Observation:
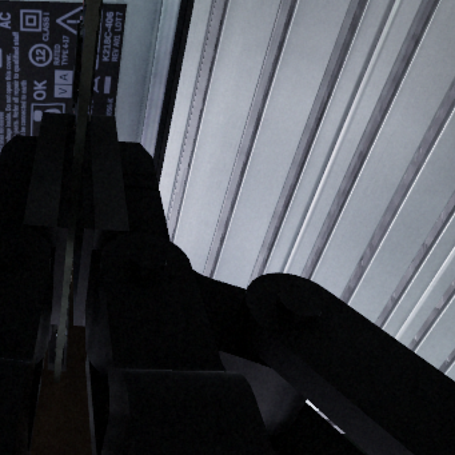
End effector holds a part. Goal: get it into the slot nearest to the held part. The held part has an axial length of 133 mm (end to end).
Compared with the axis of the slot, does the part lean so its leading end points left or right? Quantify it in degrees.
Left, 0.9°

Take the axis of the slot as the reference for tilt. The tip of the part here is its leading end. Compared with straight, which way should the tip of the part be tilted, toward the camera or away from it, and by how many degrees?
Toward the camera, 5.3°

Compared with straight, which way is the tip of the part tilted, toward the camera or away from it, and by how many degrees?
Away from the camera, 5.3°

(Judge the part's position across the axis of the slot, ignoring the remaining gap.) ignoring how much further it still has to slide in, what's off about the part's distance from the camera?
it's too close

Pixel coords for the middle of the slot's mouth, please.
[58, 317]

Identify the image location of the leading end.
[58, 333]

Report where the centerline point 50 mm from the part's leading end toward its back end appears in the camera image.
[70, 207]

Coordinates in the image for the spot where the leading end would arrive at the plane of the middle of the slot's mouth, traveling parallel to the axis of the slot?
[58, 342]

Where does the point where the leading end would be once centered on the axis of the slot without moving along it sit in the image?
[59, 308]
